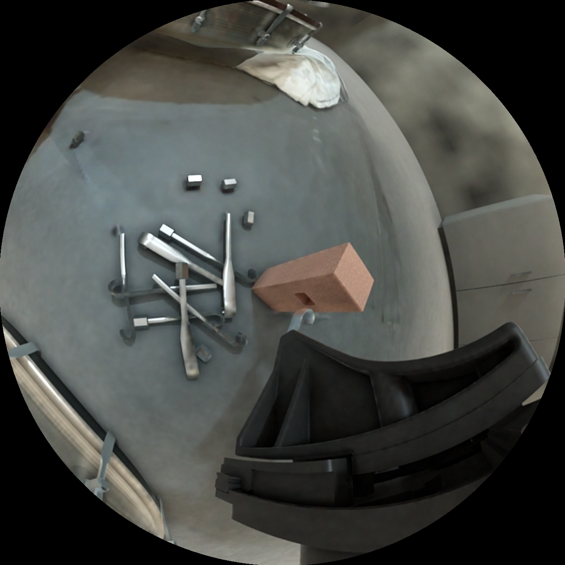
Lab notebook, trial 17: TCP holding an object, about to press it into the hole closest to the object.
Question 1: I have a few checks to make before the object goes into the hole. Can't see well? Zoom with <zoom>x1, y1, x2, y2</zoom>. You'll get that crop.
<zoom>270, 270, 370, 370</zoom>
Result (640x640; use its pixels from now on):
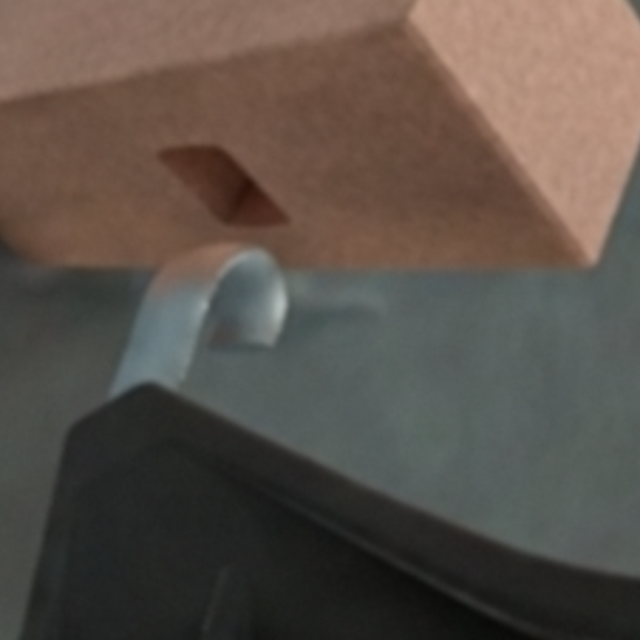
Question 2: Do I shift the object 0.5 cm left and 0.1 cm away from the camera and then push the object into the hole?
No. Swing the object's rear end 9 deg left, pivoting on its leading end. Then make that move, and push it straight in.
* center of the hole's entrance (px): (222, 187)
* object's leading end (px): (238, 251)
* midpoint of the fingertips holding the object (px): (136, 418)
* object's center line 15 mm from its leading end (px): (193, 370)
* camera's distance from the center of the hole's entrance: 14.5 cm
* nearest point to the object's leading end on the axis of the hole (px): (197, 230)
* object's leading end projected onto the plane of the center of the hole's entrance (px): (263, 207)
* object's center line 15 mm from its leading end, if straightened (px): (174, 361)
